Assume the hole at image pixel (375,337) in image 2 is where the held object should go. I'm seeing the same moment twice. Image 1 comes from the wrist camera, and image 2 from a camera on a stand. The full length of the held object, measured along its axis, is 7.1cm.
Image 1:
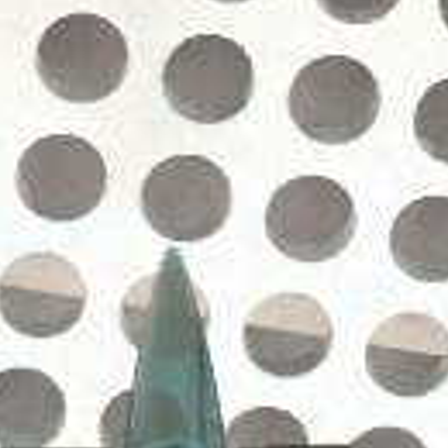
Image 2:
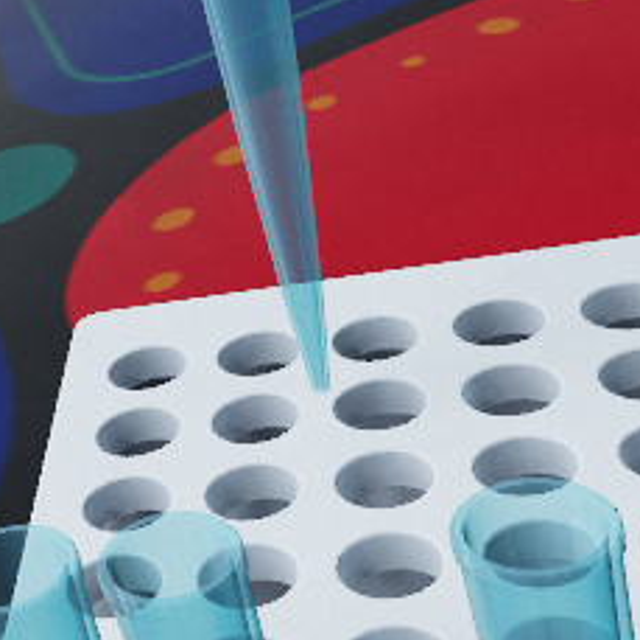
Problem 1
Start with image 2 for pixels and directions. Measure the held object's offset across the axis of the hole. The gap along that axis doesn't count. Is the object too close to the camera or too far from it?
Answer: Too close

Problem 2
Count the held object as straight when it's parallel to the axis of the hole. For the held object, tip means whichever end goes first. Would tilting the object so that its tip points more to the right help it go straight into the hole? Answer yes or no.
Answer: yes

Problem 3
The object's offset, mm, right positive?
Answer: -5.5 mm

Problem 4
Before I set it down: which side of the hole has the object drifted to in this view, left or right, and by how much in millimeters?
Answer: Left, 5.5 millimeters
